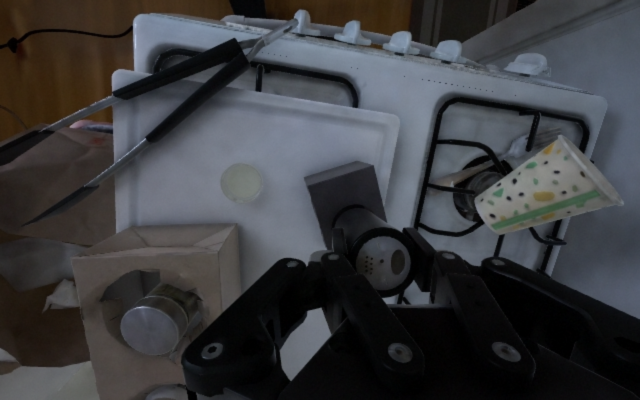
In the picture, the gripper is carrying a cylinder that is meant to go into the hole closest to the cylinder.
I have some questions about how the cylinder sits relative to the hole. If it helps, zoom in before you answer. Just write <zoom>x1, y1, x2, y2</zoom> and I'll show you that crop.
<zoom>280, 160, 470, 350</zoom>
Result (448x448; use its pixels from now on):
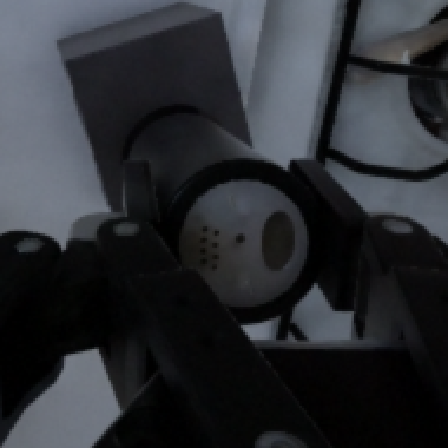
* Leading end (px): (182, 167)
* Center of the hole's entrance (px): (176, 159)
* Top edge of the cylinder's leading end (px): (183, 112)
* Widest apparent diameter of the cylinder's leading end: 110 px
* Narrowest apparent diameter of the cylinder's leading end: 108 px
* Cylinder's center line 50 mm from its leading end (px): (206, 200)
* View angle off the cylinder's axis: 13 degrees
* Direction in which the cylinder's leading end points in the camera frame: [0.01, -0.07, 1.00]
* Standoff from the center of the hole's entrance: 14.2 mm
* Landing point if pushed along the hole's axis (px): (173, 155)
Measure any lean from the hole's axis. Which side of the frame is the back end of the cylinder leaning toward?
Left
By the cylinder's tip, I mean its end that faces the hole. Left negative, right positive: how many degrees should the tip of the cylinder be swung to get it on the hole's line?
-7°
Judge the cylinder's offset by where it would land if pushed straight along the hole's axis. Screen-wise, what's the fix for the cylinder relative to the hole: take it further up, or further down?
Take it further down on the screen.
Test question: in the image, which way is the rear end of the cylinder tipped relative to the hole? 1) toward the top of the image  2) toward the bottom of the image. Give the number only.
1
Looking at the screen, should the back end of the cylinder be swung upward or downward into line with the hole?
downward
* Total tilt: 12 degrees
